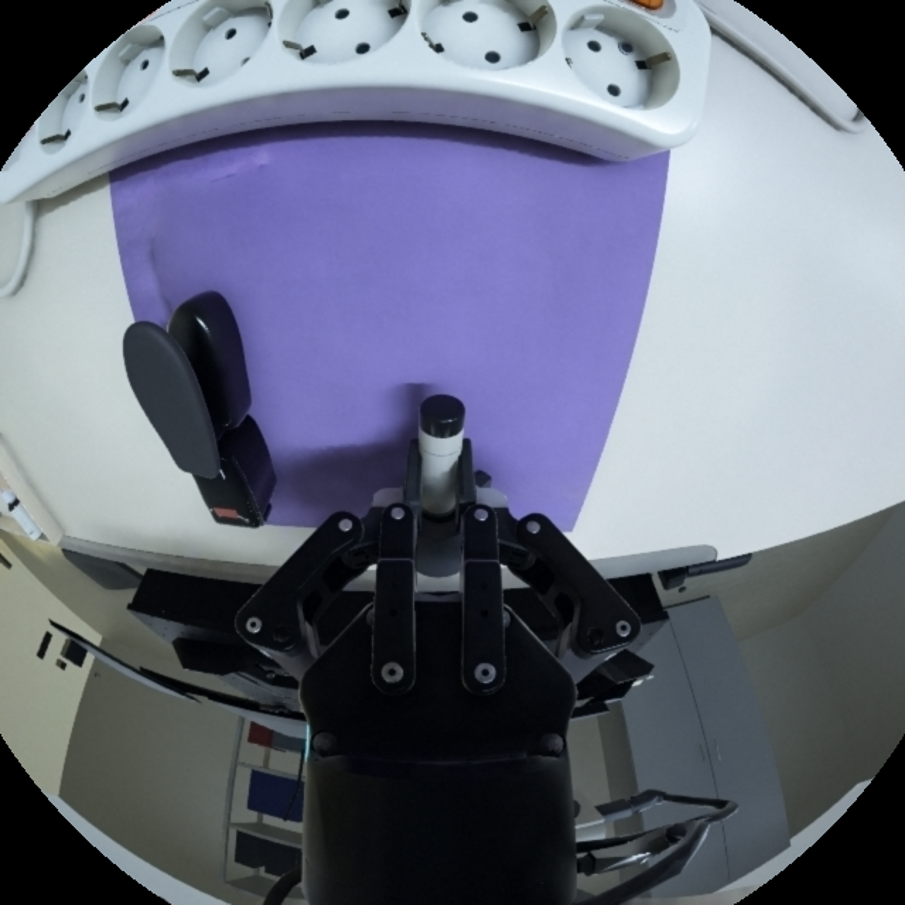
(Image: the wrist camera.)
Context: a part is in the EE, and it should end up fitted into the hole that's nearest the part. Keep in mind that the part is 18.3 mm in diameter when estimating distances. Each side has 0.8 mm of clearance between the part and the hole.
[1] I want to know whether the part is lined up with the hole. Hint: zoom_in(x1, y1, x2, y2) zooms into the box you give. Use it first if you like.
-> zoom_in(320, 380, 520, 580)
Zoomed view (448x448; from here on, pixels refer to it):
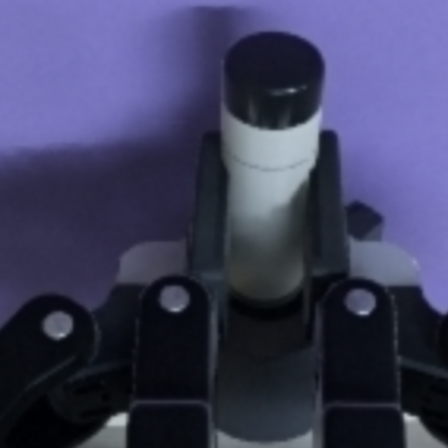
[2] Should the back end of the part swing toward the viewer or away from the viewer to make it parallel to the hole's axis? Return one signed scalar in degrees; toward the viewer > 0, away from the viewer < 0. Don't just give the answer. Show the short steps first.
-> If it were straight, the part would be seen about 43° from end-on
It's seen about 38° from end-on
Its back end leans 43 - 38 = 5° toward the viewer, so its leading end points away from the viewer
=> -5
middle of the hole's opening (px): [266, 286]
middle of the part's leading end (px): [263, 276]
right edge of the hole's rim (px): [311, 287]
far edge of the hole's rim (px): [267, 254]
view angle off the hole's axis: 43 deg
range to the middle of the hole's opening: 18.3 cm
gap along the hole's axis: 0.9 mm
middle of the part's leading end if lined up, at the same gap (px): [267, 283]
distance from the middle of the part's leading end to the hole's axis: 2.4 mm
